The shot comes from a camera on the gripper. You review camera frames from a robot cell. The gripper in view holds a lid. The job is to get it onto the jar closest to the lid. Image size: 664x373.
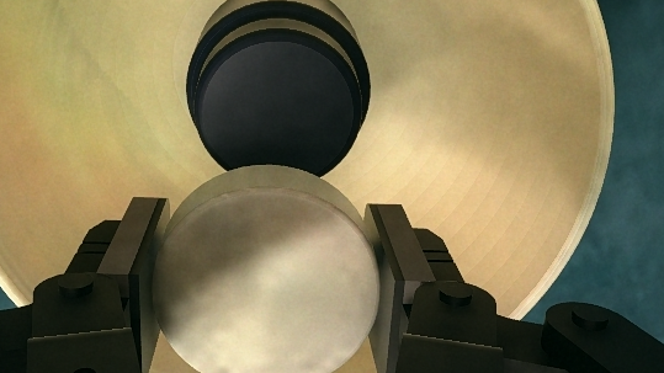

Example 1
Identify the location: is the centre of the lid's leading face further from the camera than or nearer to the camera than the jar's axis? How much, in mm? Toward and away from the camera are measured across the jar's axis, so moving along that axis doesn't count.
20.9 mm further

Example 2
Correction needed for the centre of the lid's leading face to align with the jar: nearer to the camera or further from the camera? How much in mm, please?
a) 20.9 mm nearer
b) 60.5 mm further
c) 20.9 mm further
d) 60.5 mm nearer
a

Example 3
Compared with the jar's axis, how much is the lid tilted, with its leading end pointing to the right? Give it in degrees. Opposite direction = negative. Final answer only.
-1

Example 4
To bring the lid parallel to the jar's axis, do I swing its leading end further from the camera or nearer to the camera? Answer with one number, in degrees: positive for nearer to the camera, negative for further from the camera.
+6
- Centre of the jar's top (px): (278, 115)
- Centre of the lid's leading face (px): (266, 264)
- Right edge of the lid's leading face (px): (372, 265)
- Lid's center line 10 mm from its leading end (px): (266, 289)
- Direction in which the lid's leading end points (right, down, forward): [-0.03, -0.37, 0.93]
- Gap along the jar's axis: 23.4 mm
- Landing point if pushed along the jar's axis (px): (268, 206)
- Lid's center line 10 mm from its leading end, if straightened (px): (266, 294)
